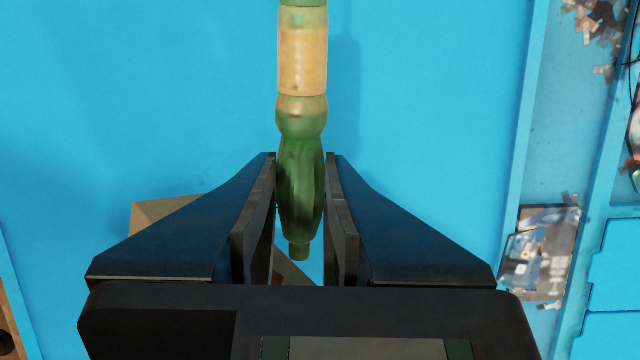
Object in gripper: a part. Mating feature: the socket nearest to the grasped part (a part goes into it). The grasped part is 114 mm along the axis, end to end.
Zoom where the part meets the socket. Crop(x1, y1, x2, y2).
crop(100, 60, 380, 340)
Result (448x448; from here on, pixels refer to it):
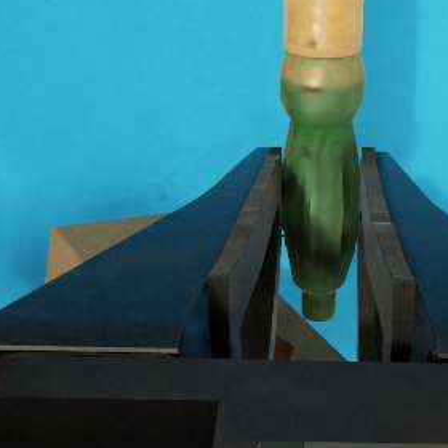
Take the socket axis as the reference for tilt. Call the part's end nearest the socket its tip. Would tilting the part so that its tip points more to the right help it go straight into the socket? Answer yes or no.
no
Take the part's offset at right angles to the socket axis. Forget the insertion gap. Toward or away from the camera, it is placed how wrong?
Too far away from the camera
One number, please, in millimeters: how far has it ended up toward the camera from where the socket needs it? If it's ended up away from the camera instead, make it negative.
-1.4 mm
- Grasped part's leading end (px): (318, 313)
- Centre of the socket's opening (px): (256, 352)
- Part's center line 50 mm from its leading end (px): (322, 71)
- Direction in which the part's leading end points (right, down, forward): [-0.03, 0.92, 0.40]
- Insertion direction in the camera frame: [-0.25, 0.88, 0.40]
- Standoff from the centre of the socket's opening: 11.9 mm
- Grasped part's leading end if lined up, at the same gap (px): (268, 304)
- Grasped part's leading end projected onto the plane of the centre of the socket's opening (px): (304, 361)
